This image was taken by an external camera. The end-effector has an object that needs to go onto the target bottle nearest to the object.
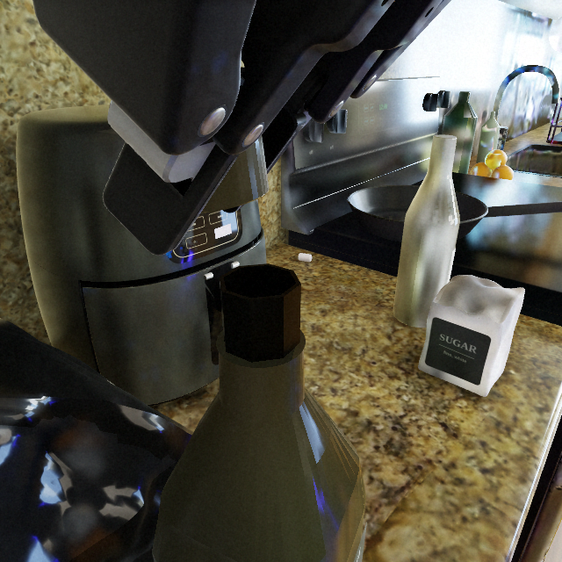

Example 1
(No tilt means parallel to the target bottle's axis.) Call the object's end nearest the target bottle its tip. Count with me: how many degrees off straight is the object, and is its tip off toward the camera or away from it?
2.2 degrees, toward the camera.
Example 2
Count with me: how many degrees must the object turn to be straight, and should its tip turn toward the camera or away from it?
2.2 degrees, away from the camera.
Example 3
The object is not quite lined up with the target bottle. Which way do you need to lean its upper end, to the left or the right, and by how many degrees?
To the right, 6.8°
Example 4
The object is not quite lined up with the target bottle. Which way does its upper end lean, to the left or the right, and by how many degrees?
To the left, 6.8°
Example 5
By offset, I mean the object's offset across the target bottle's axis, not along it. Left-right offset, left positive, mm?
12.9 mm
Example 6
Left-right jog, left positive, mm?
-12.9 mm
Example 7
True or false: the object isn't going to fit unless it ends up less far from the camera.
False
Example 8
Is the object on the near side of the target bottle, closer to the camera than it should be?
Yes
